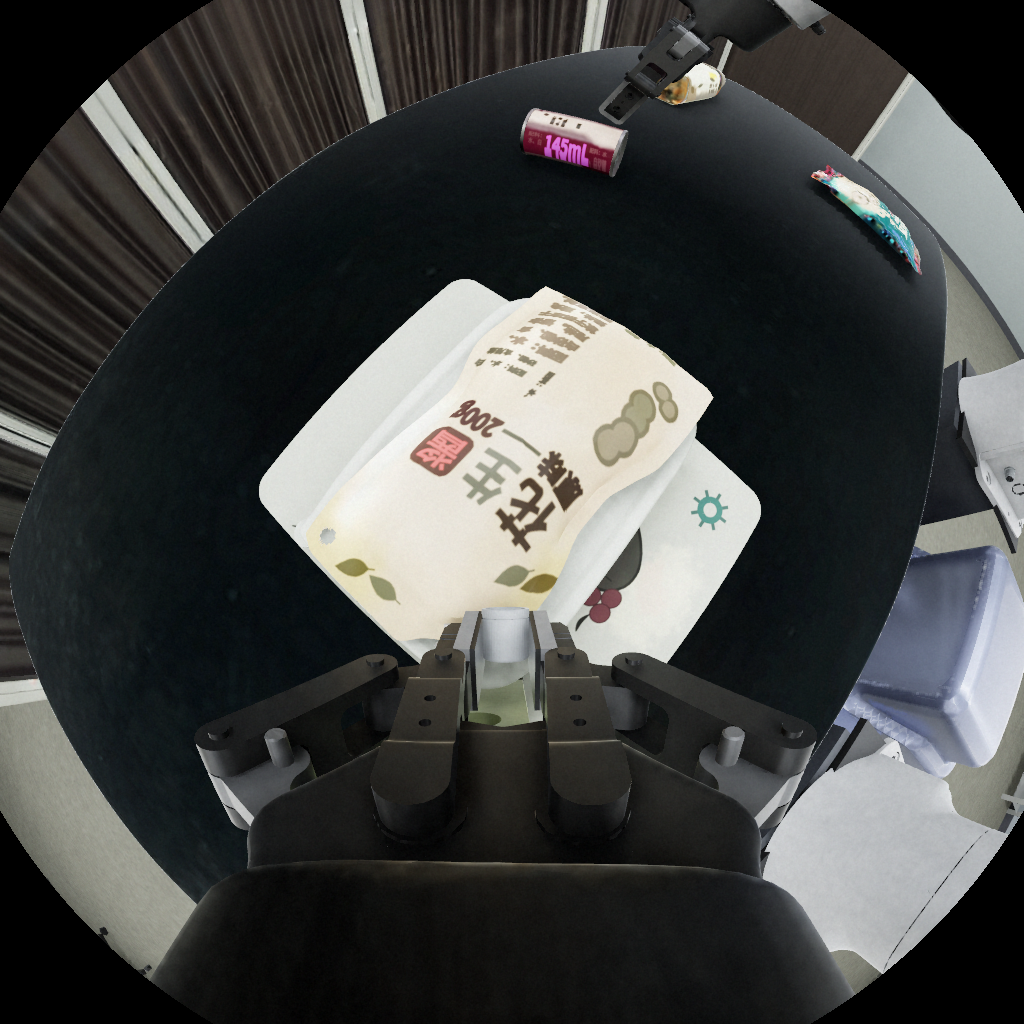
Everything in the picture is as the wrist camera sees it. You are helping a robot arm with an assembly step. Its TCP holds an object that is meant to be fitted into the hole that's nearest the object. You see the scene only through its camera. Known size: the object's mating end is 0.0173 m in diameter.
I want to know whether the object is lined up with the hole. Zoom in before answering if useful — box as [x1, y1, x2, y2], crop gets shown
[410, 540, 630, 760]
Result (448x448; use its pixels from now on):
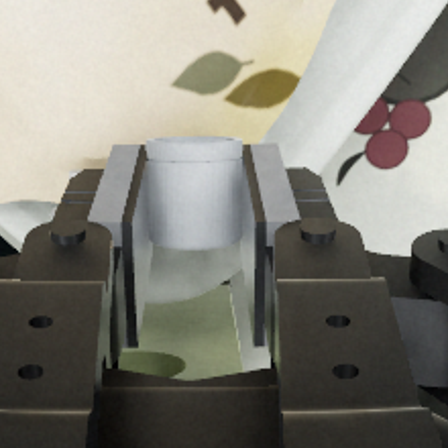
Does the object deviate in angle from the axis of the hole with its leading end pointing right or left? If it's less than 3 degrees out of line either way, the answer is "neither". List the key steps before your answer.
Leading end at [195, 242]
10 mm back along its center line: [194, 188]
If it were straight, that would be at [194, 188]
The difference has a component of 0.0 px left
At about 5.56 px/mm, that's 0.0 / 5.56 = 0.0 mm
Its back end leans asin(0.0 / 10) = 0° that way
Answer: neither
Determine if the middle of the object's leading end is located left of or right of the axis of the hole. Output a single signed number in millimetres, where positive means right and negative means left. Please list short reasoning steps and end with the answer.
Leading end at [195, 242], hole at [138, 365]
Gap along the axis ≈ 25.2 mm
Pushed straight in, it lands at [197, 371]
Its miss has a component of 58.9 px right
Scale that way ≈ 5.38 px/mm
Offset = 58.9 / 5.38 = 10.9 mm
Answer: +10.9
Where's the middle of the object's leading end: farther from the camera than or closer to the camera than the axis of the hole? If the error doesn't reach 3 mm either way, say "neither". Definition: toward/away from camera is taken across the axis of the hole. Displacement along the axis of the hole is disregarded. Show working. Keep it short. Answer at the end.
Leading end at [195, 242], hole at [138, 365]
Gap along the axis ≈ 25.2 mm
Pushed straight in, it lands at [197, 371]
Its miss has a component of 6.9 px closer to the camera
Scale that way ≈ 1.7 px/mm
Offset = 6.9 / 1.7 = 4.1 mm
Answer: closer
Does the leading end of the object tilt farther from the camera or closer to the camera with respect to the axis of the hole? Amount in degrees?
farther, 1 degree
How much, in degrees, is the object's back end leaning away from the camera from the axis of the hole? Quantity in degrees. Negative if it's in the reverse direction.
-1
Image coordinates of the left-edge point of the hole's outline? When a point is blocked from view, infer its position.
[90, 364]
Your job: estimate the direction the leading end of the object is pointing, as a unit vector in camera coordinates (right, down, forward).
[0.01, 0.99, -0.16]
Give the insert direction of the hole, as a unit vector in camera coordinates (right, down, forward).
[0.01, 0.98, -0.18]
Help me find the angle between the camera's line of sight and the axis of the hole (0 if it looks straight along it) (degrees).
71 degrees
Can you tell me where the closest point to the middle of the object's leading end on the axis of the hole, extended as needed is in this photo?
[135, 238]
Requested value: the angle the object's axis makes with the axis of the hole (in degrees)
1 degree
